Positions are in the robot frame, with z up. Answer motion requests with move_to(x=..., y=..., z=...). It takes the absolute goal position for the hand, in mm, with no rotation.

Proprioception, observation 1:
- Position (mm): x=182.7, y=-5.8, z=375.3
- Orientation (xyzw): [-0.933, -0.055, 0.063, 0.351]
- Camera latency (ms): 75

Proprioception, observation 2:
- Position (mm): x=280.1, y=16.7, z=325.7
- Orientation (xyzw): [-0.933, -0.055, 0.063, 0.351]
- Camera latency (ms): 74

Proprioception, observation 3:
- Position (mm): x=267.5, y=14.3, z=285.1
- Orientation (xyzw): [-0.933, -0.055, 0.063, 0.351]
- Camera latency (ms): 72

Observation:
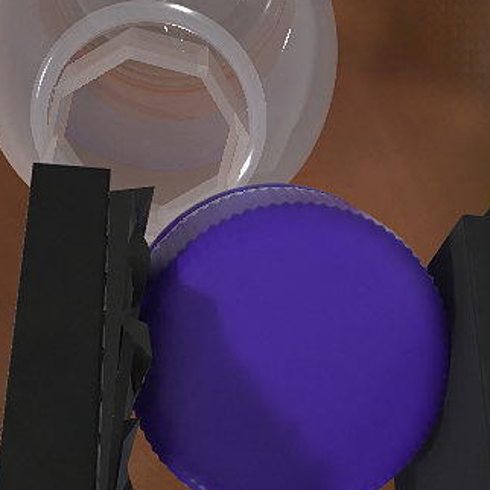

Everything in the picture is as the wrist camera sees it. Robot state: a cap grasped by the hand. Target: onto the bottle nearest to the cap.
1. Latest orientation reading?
[-0.933, -0.055, 0.063, 0.351]
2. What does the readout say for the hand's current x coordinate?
267.5
